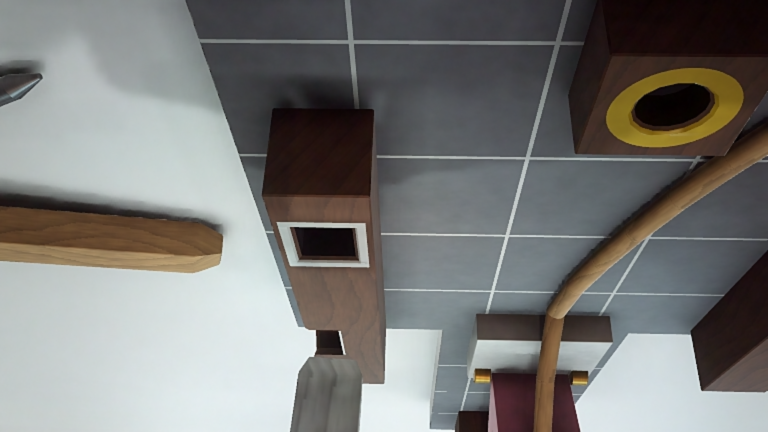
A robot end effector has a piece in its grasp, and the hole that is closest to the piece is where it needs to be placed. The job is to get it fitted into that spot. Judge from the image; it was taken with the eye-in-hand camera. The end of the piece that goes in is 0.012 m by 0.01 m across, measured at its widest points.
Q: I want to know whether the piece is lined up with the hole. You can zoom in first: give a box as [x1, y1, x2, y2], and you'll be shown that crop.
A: [120, 80, 460, 420]
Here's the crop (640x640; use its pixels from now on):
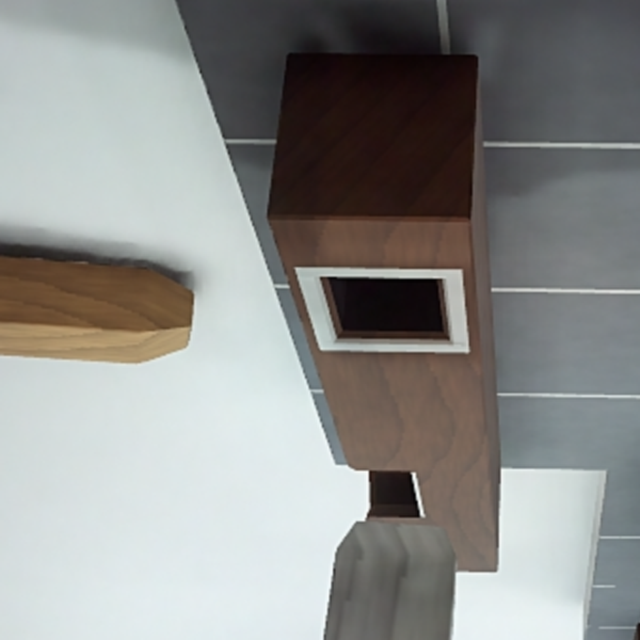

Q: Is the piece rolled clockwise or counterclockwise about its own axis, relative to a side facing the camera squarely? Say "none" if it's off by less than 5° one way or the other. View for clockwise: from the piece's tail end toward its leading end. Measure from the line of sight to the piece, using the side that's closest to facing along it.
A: none

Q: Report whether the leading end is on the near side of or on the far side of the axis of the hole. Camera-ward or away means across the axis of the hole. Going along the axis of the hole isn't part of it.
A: near side

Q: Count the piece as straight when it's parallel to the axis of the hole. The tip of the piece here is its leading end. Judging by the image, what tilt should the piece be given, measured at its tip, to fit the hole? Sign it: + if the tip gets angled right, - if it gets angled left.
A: -2°

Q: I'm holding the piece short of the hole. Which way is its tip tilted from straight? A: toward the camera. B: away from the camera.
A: B

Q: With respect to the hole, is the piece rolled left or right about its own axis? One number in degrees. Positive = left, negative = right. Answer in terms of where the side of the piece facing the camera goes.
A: -3

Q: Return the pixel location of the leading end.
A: (400, 550)

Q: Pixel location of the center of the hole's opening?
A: (386, 312)

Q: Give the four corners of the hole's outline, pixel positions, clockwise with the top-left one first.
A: (320, 279), (440, 281), (447, 342), (337, 340)

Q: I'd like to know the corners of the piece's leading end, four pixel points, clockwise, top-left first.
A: (349, 517), (451, 524), (448, 582), (353, 575)

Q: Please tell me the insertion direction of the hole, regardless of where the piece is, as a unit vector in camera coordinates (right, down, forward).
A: [0.03, -0.87, 0.49]

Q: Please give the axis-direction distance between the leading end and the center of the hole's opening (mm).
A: 25.4 mm

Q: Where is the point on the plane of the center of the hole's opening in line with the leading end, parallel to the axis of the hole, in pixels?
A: (417, 292)
